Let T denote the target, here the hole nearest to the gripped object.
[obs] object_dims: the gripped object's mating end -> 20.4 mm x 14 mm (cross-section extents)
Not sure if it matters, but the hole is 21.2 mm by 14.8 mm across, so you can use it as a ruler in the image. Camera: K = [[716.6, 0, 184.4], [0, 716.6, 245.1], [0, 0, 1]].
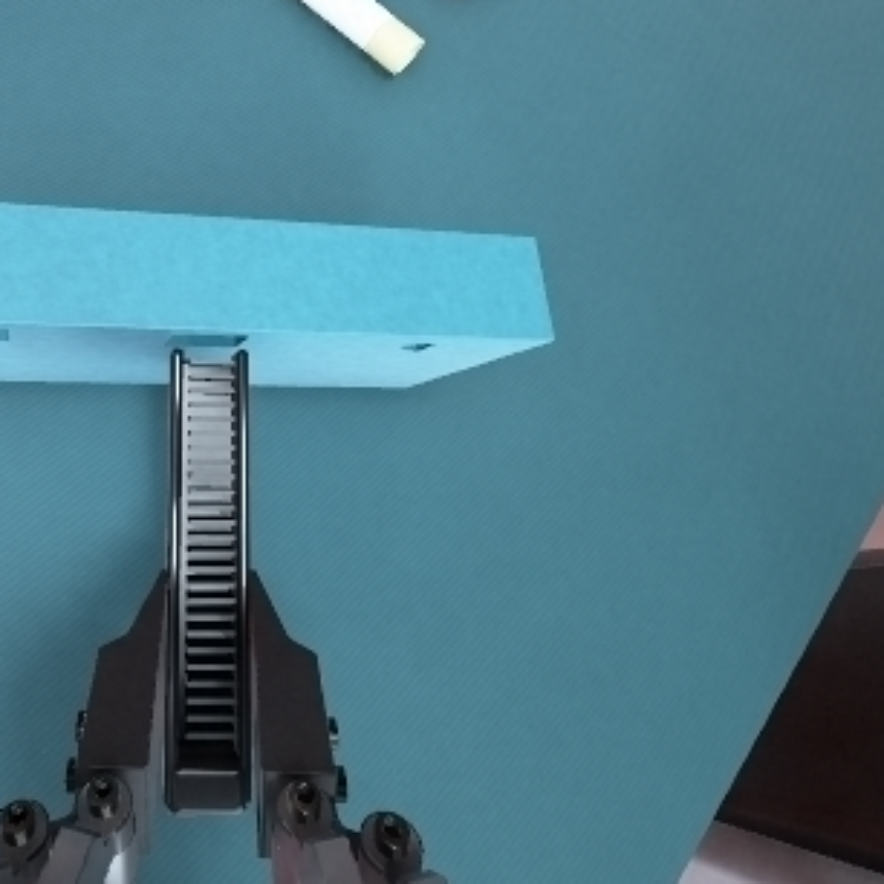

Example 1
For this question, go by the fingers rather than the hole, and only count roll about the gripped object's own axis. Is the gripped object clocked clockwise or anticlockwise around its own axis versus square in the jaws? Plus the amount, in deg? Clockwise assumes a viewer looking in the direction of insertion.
Clockwise, 6°

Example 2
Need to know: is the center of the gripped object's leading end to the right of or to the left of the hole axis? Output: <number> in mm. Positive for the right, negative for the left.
0.6

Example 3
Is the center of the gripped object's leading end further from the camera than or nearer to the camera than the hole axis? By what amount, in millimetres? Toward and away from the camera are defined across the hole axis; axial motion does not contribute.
Hard to tell from this view: probably between 13.0 mm nearer and 3.0 mm further. I'd look again from closer, or from another side.

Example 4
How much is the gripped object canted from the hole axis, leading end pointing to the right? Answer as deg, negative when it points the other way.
2

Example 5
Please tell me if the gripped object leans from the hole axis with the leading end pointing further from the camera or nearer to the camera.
Nearer

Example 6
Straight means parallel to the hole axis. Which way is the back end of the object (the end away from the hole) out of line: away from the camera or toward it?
Away from the camera
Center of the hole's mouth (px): [205, 341]
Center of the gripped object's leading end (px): [208, 350]
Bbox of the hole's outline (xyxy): [163, 333, 250, 347]
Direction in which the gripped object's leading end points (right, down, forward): [0.01, -0.97, 0.25]
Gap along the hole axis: 3.5 mm
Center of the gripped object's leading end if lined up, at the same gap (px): [206, 353]
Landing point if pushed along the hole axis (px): [207, 338]
